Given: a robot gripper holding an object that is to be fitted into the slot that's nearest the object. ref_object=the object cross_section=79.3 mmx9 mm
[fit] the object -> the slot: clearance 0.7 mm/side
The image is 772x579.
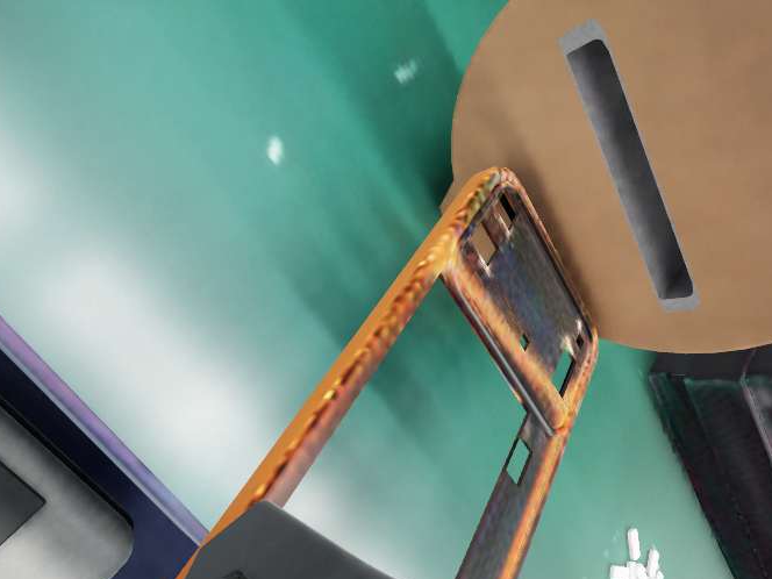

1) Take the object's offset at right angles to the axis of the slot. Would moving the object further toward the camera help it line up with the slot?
Yes
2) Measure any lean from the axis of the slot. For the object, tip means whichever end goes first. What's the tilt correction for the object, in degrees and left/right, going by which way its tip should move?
10° right
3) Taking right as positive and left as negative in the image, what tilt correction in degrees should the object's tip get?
10°
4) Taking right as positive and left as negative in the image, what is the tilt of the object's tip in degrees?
-10°
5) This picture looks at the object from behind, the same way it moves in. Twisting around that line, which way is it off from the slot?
Clockwise.
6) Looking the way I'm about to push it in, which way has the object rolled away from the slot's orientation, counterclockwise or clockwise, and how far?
Clockwise, 2°.
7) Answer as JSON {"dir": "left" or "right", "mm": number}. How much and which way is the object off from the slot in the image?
{"dir": "left", "mm": 3.8}
